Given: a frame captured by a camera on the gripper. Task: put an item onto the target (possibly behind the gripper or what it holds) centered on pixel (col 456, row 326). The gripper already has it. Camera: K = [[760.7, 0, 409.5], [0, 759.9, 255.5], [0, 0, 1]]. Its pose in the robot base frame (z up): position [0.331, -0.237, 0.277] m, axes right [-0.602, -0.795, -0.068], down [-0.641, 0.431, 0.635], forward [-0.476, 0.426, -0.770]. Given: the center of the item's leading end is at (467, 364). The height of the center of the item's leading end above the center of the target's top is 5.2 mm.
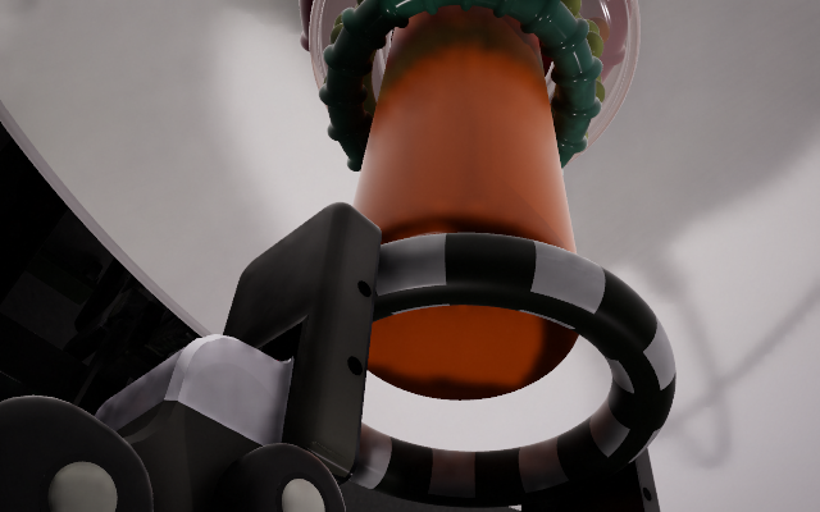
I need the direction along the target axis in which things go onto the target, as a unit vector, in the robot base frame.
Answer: [0.00, 0.00, -1.00]
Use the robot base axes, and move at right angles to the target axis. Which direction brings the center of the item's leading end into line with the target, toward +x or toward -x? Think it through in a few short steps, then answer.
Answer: Move to the right ≈ -1.7 mm, along [-0.58, -0.81, 0.00]
Move away from the viewer ≈ -3.0 mm, along [-0.81, 0.58, 0.00]
x: -1.7 × -0.58 + -3.0 × -0.81 = 3.4 mm
Answer: +x
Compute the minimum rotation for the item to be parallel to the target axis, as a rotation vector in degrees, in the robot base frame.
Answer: [2, 3, 0]
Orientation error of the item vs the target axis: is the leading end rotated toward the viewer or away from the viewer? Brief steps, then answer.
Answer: If it were straight, the item would be seen about 48° from end-on
It's seen about 52° from end-on
Its back end leans 52 - 48 = 4° away from the viewer, so its leading end points toward the viewer
Answer: Toward
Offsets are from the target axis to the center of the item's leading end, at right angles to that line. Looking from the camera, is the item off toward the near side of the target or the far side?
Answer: Far side
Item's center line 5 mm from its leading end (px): (466, 391)
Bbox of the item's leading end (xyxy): [281, 225, 659, 464]
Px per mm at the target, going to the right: 6.4
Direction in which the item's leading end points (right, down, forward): [0.06, -0.69, 0.72]
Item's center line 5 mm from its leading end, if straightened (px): (466, 389)
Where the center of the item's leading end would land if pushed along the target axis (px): (467, 340)
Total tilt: 4°
